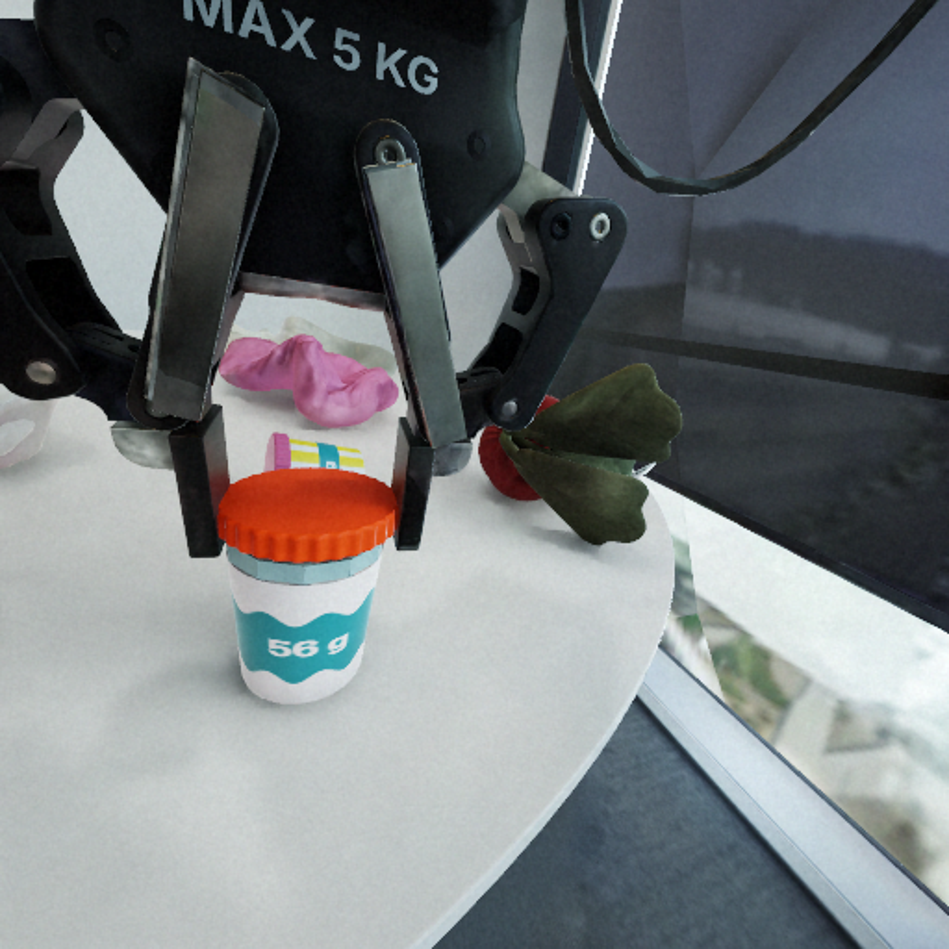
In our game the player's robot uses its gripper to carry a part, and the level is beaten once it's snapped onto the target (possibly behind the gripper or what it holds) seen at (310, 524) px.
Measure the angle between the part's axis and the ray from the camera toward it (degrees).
64°
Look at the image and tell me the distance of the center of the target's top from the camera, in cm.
14.4 cm
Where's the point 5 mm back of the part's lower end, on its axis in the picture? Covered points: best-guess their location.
[313, 504]
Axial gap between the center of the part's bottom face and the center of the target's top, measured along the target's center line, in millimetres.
1.7 mm
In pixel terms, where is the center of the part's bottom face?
[313, 519]
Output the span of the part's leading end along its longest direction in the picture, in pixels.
184 px
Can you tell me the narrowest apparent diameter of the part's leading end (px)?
77 px
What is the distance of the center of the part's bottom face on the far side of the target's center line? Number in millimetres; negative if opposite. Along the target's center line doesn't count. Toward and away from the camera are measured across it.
0.6
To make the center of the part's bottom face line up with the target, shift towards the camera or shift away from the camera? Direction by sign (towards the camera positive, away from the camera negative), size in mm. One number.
0.6
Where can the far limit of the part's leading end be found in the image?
[314, 486]
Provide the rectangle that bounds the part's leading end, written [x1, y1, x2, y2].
[215, 487, 399, 564]
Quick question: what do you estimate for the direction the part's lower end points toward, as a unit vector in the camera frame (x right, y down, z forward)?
[-0.13, 0.94, 0.33]
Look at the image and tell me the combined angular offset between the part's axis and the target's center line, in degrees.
2°
